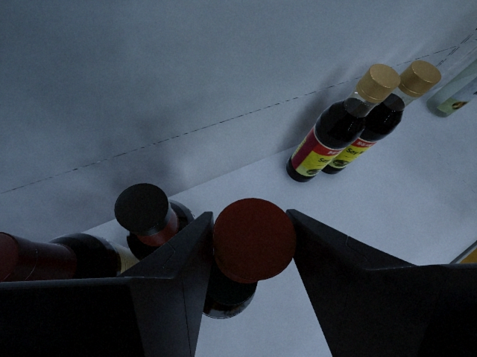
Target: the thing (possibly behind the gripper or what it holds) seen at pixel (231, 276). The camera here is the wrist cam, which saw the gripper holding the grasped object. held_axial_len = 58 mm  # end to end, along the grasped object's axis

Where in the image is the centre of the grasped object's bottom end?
(245, 250)
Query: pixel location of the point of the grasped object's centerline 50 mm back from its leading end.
(254, 239)
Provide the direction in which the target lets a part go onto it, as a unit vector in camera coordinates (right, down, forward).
[-0.14, 0.41, 0.90]
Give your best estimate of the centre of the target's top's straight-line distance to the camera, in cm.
15.0 cm
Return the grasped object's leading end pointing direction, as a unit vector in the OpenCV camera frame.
[-0.04, 0.38, 0.92]
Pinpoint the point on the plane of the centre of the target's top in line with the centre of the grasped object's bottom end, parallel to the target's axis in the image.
(244, 251)
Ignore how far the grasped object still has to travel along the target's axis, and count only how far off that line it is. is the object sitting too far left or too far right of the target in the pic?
too far right
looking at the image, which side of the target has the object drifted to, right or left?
right
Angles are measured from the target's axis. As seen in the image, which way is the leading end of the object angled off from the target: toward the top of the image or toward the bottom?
top
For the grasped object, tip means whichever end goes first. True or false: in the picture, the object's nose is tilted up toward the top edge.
True
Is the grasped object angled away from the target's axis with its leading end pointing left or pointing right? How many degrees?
right, 6°
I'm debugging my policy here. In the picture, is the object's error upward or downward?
Upward
